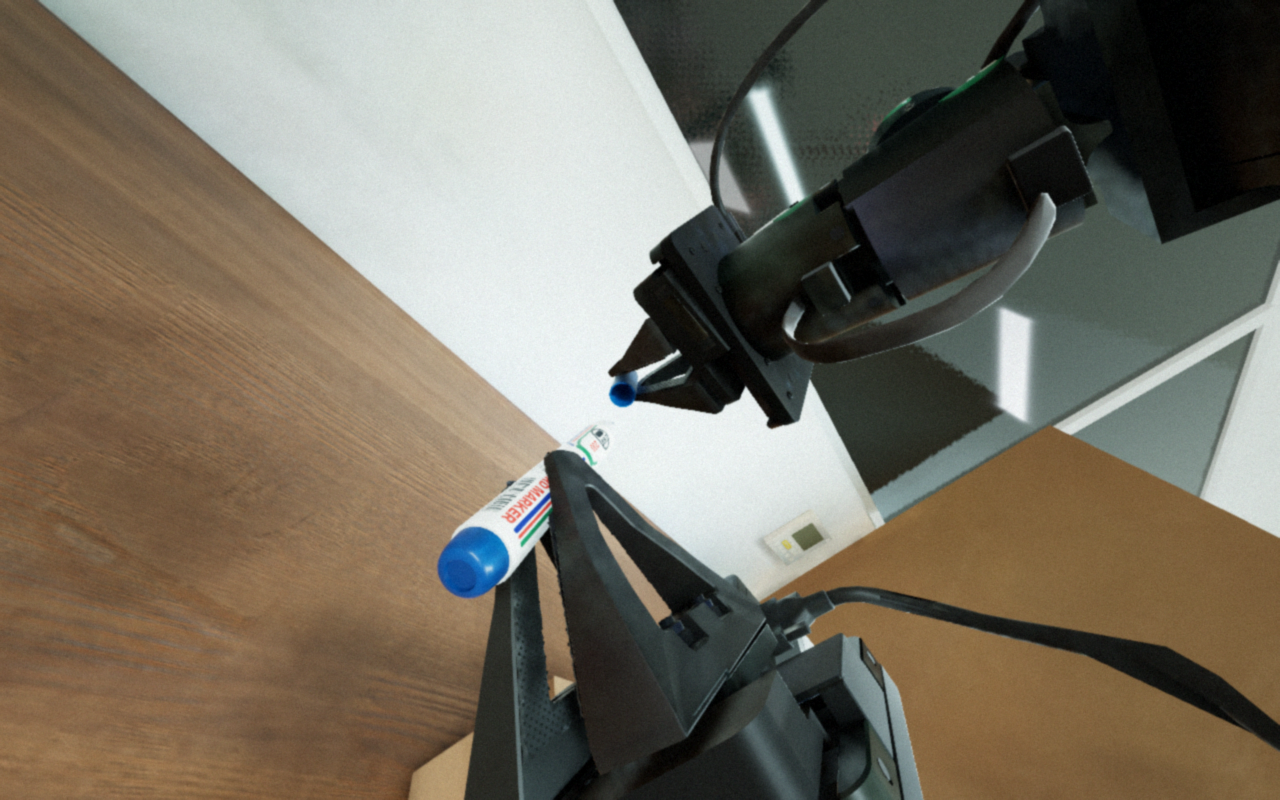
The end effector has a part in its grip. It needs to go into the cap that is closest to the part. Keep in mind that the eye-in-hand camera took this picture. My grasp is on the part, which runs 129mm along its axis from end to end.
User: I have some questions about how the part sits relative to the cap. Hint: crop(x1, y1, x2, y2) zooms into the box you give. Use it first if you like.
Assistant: crop(550, 350, 670, 470)
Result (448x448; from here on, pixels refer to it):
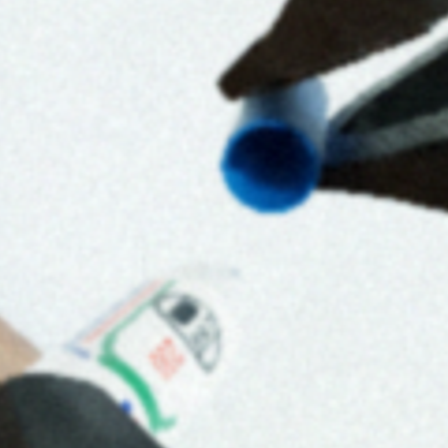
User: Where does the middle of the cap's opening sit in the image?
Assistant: (270, 168)
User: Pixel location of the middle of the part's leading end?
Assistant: (233, 276)
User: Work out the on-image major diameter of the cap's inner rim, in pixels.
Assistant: 88 px
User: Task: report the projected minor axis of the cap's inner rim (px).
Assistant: 83 px
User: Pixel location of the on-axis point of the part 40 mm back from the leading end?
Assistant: (145, 363)
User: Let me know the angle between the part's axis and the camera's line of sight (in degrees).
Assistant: 20 degrees
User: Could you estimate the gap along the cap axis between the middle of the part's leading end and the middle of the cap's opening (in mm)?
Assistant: 25.7 mm
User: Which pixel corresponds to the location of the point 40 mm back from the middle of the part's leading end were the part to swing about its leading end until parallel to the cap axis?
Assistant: (194, 410)
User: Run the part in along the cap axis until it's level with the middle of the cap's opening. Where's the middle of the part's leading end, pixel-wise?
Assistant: (251, 213)
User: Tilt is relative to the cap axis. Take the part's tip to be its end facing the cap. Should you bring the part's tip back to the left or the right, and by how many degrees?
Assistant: The left, 10°
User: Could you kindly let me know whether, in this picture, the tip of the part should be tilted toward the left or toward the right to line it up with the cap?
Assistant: The tip should be tilted toward the left.
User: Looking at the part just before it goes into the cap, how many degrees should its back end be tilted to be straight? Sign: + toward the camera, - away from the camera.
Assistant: -5°
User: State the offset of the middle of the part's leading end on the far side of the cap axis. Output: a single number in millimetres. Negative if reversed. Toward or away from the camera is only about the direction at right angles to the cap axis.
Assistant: +8.0
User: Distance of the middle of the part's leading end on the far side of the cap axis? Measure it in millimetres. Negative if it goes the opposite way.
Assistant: +8.0
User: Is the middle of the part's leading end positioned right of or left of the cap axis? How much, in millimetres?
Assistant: left, 0.9 mm
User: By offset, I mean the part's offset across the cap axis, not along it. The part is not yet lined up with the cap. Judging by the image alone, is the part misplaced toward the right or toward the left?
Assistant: Toward the left
